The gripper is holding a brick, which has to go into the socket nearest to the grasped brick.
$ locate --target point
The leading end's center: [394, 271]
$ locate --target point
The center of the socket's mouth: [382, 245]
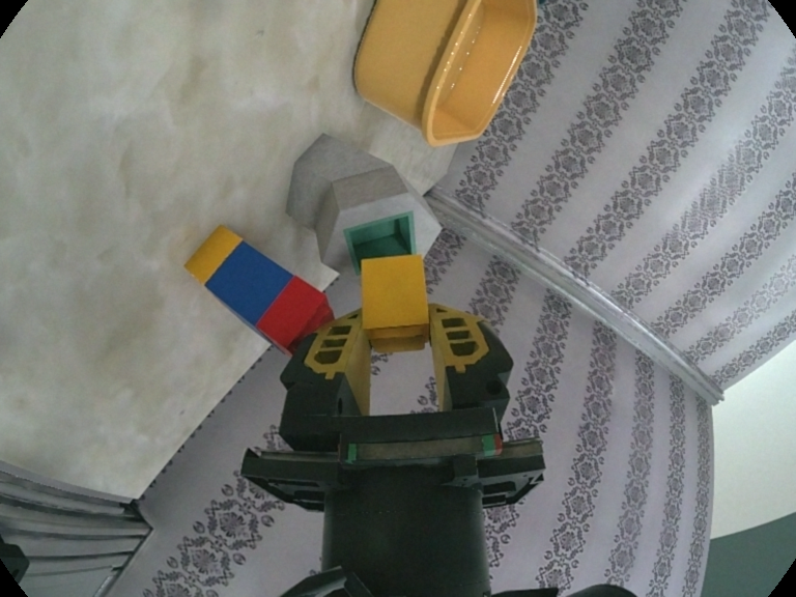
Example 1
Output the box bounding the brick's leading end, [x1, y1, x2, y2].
[361, 253, 422, 286]

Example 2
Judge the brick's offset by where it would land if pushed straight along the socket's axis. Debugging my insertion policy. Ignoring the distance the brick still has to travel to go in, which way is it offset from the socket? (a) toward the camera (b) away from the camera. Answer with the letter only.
a

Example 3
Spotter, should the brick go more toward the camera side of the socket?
No

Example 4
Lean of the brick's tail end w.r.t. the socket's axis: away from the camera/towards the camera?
Away

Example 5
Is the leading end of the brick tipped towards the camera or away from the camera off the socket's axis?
Towards

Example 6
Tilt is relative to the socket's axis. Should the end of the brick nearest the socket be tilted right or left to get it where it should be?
left

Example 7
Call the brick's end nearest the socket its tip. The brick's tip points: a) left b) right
b

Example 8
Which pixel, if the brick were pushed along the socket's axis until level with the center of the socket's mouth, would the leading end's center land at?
[382, 242]

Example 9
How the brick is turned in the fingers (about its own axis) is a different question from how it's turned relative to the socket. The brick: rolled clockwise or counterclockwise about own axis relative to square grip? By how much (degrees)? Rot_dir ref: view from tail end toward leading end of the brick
0.2° counterclockwise

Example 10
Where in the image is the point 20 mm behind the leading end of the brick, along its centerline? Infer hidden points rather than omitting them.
[396, 304]

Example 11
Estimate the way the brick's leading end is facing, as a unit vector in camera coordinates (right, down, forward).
[-0.06, -0.91, 0.42]
